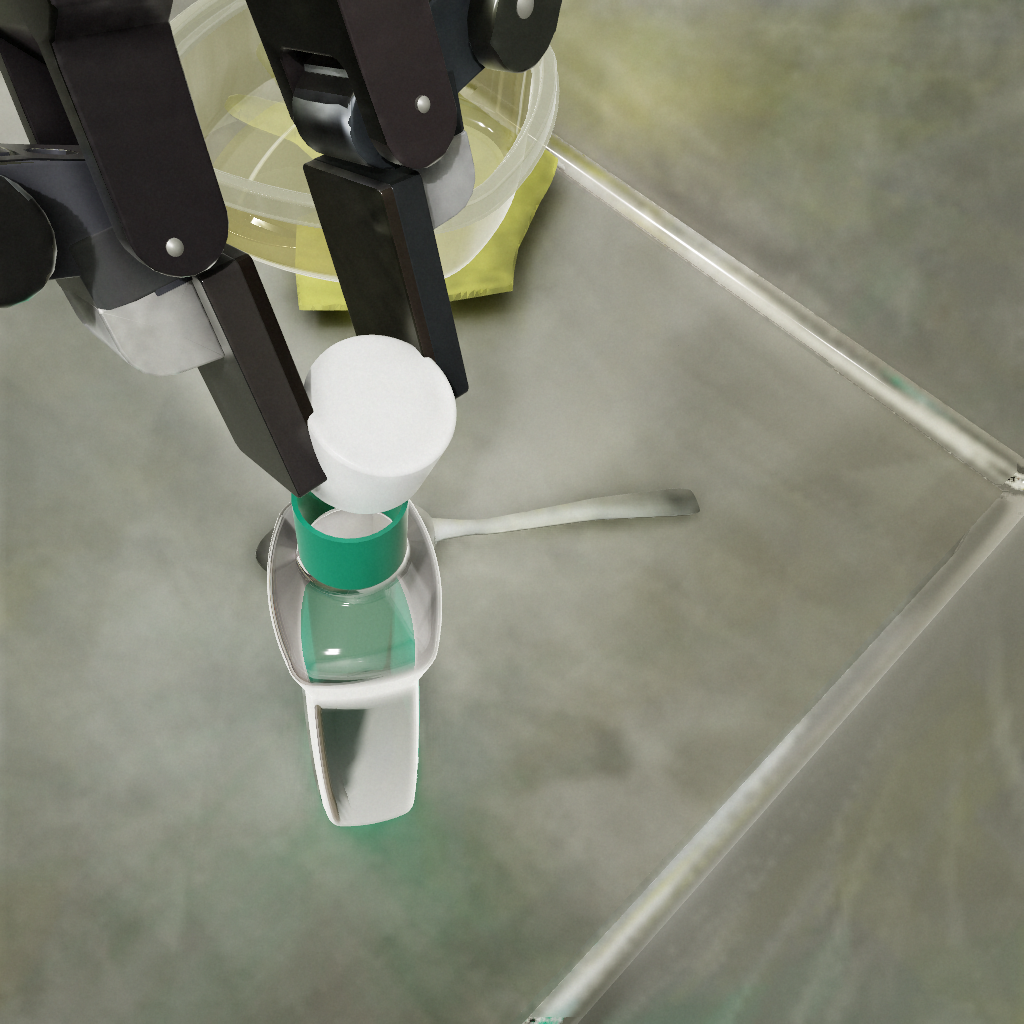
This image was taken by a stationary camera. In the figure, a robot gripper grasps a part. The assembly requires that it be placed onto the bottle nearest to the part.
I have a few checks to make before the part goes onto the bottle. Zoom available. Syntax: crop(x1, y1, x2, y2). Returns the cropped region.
crop(210, 320, 550, 660)
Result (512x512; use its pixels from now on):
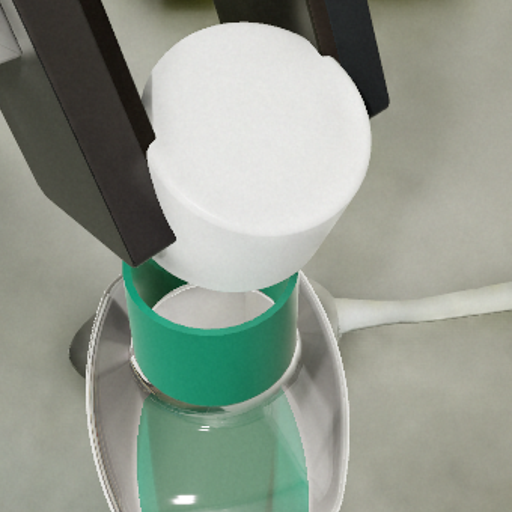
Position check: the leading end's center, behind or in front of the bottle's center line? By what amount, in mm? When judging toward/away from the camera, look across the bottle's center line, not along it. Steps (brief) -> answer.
Leading end at (228, 192), bottle at (211, 263)
Gap along the axis ≈ 9.5 mm
Pushed straight on, it lands at (229, 245)
Its miss has a component of 17.5 px away from the viewer
Scale that way ≈ 6.81 px/mm
Offset = 17.5 / 6.81 = 2.6 mm
Final answer: Behind, 2.6 mm
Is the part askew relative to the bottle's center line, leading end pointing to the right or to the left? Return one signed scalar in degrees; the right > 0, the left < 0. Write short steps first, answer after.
Leading end at (228, 192)
10 mm back along its center line: (245, 156)
If it were straight, that would be at (226, 131)
The difference has a component of 17.5 px to the right
At about 9.71 px/mm, that's 17.5 / 9.71 = 1.8 mm
Its top leans asin(1.8 / 10) = 10° that way, so its leading end points to the left
Final answer: -10
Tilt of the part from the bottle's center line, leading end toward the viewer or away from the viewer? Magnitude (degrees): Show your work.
Leading end at (228, 192)
10 mm back along its center line: (245, 156)
If it were straight, that would be at (226, 131)
The difference has a component of 21.8 px toward the viewer
At about 7.13 px/mm, that's 21.8 / 7.13 = 3.1 mm
Its top leans asin(3.1 / 10) = 18° that way, so its leading end points away from the viewer
Final answer: Away, 18°
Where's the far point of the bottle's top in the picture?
(209, 195)
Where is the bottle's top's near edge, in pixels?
(214, 336)
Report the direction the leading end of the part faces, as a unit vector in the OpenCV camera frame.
[-0.34, 0.31, 0.89]
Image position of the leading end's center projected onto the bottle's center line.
(209, 211)
